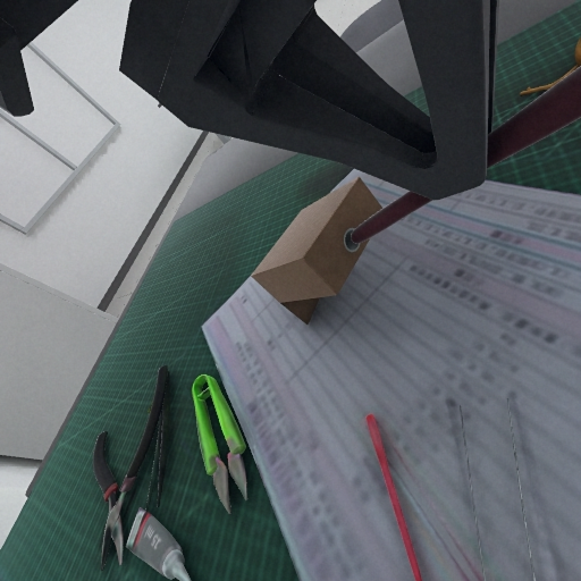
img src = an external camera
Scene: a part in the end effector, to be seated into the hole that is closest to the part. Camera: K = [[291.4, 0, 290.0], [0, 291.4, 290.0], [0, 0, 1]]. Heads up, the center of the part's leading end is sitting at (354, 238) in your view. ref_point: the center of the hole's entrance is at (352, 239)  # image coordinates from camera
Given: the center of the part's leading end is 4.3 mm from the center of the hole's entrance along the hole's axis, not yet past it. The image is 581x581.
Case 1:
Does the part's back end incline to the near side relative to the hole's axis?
Yes
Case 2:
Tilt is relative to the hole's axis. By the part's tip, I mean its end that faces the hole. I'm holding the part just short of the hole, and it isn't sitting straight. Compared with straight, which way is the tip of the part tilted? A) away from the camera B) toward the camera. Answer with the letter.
A
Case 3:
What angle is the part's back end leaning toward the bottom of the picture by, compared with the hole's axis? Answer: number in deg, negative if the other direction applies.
-9
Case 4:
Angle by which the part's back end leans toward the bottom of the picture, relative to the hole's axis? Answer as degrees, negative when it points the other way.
-9
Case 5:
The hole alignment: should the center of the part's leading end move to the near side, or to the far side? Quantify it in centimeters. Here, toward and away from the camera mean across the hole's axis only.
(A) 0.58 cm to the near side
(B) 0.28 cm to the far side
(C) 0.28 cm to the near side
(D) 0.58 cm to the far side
B
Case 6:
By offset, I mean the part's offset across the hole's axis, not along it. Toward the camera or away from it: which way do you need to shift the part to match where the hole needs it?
Away
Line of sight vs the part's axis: 40 degrees
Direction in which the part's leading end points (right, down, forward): [-0.36, 0.20, 0.91]
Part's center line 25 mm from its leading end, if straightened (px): (400, 221)
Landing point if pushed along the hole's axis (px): (348, 240)
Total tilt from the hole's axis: 12 degrees
